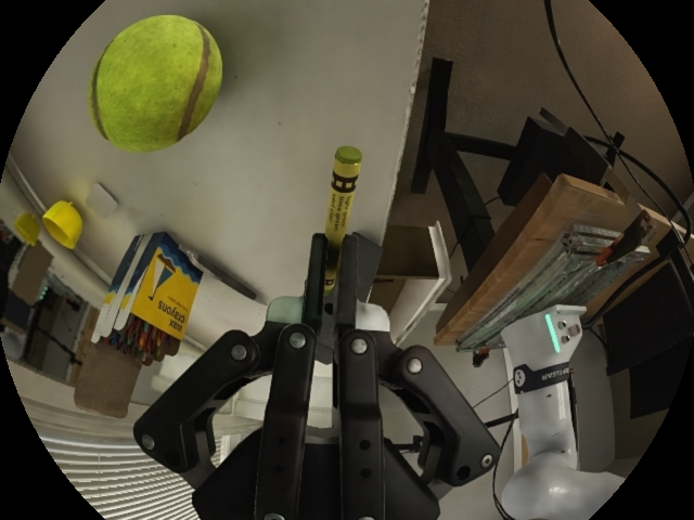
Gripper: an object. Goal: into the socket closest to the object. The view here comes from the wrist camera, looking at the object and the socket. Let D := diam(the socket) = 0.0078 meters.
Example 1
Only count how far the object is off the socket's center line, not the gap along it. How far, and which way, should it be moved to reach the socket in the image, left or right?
7 mm right
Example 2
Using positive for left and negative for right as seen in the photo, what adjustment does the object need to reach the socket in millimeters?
-7 mm
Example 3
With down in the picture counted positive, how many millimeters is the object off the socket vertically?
-5 mm
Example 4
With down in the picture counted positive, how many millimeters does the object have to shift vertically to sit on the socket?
5 mm
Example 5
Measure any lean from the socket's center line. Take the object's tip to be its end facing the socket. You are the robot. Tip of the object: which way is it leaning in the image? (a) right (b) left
a
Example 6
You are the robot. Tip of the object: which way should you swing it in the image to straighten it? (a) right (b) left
b
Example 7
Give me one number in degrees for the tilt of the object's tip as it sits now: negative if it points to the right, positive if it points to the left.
-16°
